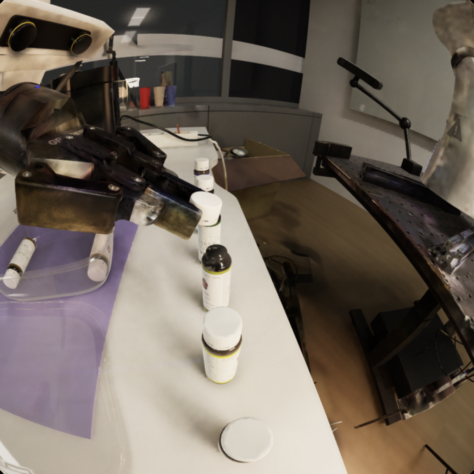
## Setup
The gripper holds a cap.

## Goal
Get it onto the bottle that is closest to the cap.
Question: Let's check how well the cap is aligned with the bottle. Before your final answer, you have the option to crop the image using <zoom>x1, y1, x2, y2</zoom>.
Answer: <zoom>160, 190, 260, 290</zoom>
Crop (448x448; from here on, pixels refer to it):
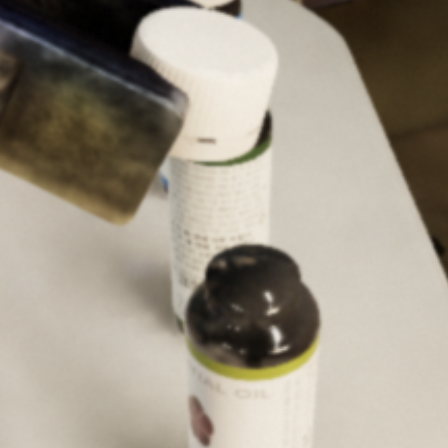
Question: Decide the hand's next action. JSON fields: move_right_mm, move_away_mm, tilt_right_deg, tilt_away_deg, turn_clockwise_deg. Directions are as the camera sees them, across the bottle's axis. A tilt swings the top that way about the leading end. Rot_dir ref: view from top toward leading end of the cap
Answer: {"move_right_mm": 10.1, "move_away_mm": 0.8, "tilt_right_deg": -12, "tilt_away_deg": 0, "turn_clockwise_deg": 0}
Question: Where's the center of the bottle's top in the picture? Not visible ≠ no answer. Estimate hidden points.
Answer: (252, 273)
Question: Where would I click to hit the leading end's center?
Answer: (188, 120)
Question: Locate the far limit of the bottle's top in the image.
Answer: (251, 243)
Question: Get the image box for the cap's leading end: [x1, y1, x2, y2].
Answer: [118, 81, 258, 162]
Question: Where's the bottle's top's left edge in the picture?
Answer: (204, 274)
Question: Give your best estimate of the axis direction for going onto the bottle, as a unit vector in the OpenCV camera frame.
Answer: [-0.07, 0.80, 0.60]
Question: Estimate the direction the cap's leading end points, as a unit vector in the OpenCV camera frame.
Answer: [-0.28, 0.78, 0.56]
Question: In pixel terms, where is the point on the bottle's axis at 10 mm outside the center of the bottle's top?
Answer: (253, 226)
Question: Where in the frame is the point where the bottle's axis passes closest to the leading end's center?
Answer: (256, 117)
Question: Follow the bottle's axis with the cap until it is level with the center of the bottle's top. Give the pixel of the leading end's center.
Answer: (192, 277)
